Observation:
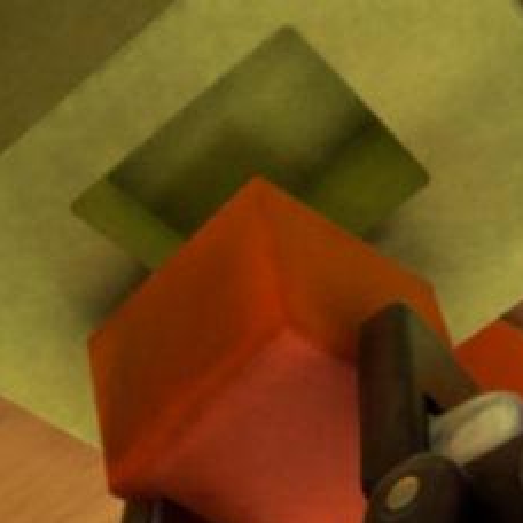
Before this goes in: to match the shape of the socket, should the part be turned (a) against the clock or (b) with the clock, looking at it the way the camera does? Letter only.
b

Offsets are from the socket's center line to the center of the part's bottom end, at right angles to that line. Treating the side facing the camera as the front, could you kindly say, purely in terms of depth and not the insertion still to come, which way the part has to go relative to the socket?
Toward the front

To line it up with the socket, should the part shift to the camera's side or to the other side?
the camera's side

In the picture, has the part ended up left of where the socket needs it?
Yes

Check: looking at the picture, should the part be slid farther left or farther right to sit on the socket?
Farther right

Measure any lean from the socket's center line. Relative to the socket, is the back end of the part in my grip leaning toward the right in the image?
No

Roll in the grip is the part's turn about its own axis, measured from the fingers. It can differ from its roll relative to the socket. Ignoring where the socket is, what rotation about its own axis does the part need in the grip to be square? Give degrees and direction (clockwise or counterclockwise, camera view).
10° clockwise
